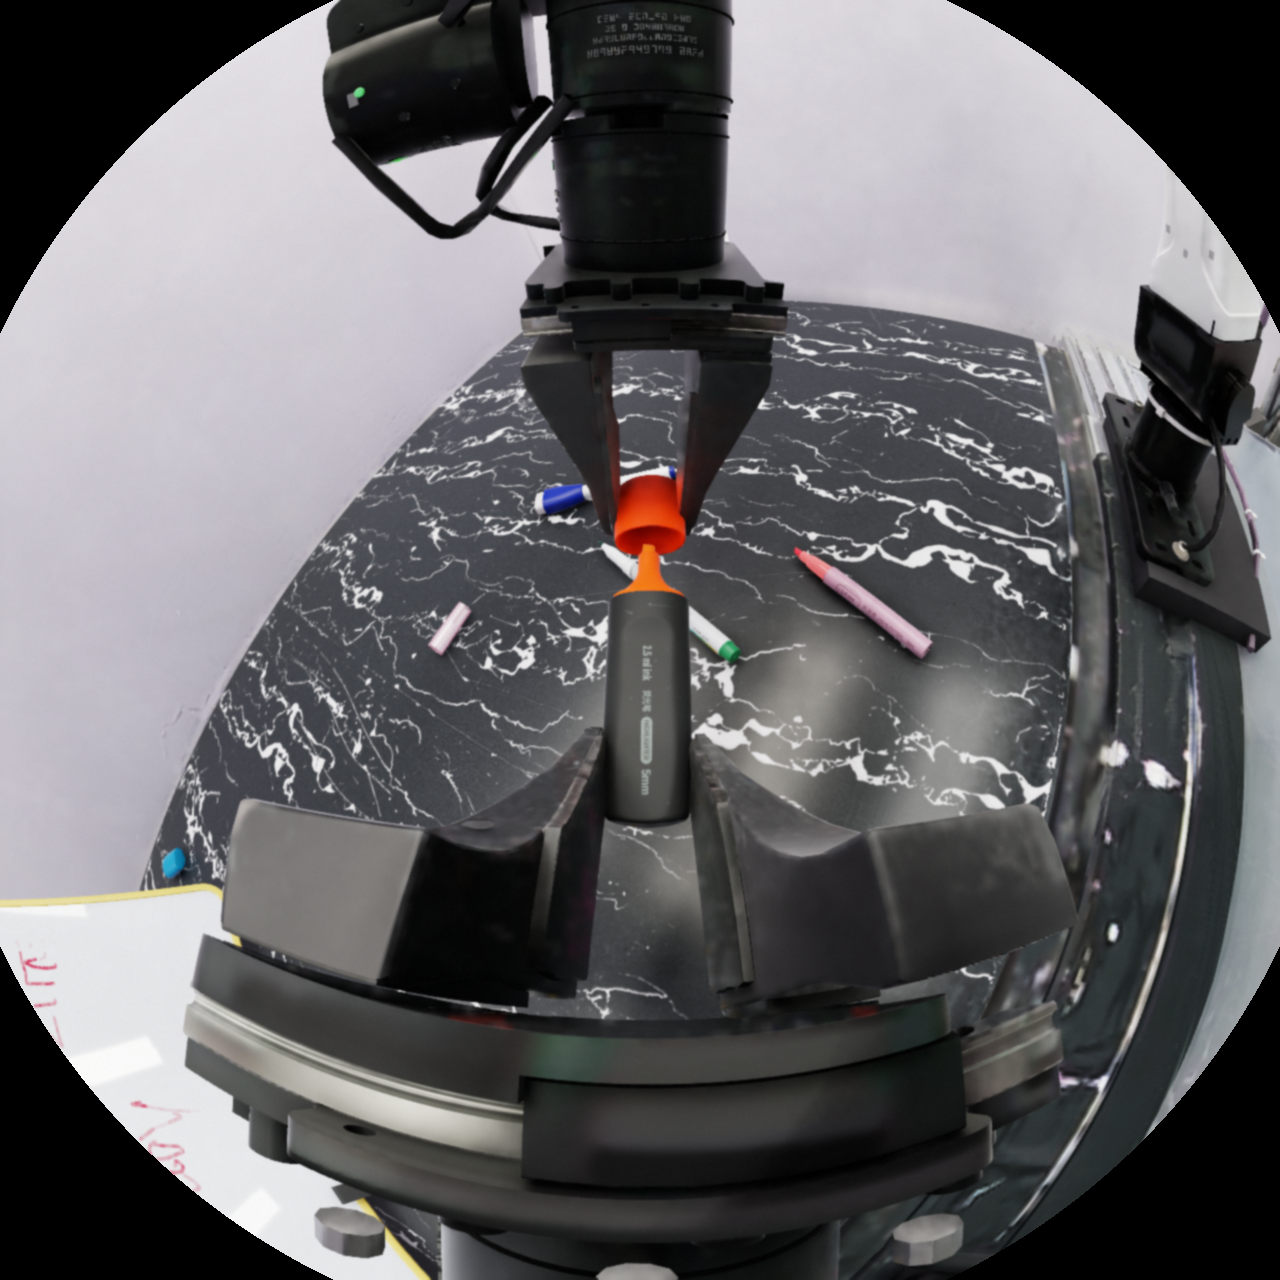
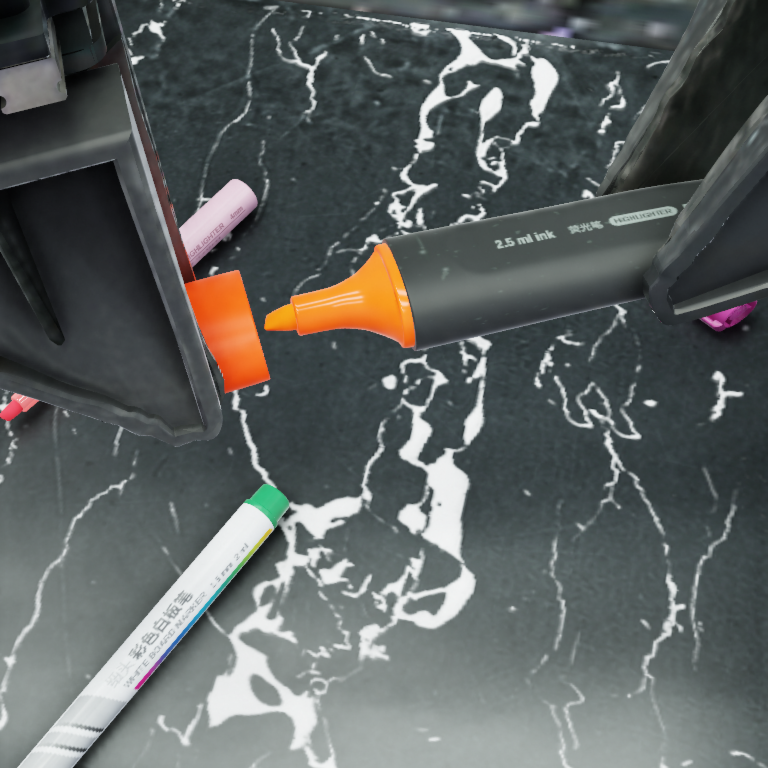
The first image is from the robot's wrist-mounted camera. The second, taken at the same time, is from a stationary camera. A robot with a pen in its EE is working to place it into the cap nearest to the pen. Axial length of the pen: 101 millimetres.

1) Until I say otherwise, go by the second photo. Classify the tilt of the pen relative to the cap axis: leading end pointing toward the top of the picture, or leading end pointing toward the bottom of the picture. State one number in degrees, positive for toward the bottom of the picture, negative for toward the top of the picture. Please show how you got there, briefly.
Leading end at [262, 323]
50 mm back along its center line: [509, 270]
If it were straight, that would be at [507, 255]
The difference has a component of 15.2 px toward the bottom of the picture
At about 5.06 px/mm, that's 15.2 / 5.06 = 3.0 mm
Its rear end leans asin(3.0 / 50) = 3° that way, so its leading end points toward the top of the picture
So: -3

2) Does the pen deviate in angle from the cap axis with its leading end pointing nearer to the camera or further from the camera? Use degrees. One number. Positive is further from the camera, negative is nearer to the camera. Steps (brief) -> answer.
Leading end at [262, 323]
50 mm back along its center line: [509, 270]
If it were straight, that would be at [507, 255]
The difference has a component of 1.8 px further from the camera
At about 0.97 px/mm, that's 1.8 / 0.97 = 1.9 mm
Its rear end leans asin(1.9 / 50) = 2° that way, so its leading end points nearer to the camera
So: -2

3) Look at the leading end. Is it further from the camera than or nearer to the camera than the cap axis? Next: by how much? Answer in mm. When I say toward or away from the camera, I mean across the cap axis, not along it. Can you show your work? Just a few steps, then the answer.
The second photo: leading end at [262, 323], cap at [254, 323]
The first photo: leading end at [648, 544], cap at [650, 540]
Let g be the gap along the axis, d the offset away from the second photo's camera, and s the offset downward in the second photo
s ≈ 0.4 mm
In the second photo it looks 1.6 mm out along the axis: 1.0 g - 0.01 d = 1.6
In the first photo it looks -0.5 mm across the axis (right is positive): 0.79 d - 0.62 s = -0.5
Solving: g = 1.6 mm, d = -0.3 mm
So: 0.3 mm nearer

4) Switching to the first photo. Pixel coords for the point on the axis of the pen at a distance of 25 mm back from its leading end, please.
[648, 598]

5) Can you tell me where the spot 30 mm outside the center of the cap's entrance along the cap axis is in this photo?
[650, 603]

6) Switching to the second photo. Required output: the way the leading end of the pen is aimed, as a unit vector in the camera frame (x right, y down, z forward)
[-0.97, 0.21, -0.12]

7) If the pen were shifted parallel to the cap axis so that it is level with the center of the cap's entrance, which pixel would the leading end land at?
[254, 325]

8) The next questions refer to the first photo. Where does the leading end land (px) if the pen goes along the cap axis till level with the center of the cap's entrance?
[648, 541]

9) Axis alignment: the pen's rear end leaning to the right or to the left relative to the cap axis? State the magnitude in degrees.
0°

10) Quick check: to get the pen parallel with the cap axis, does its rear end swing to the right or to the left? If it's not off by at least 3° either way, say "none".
none
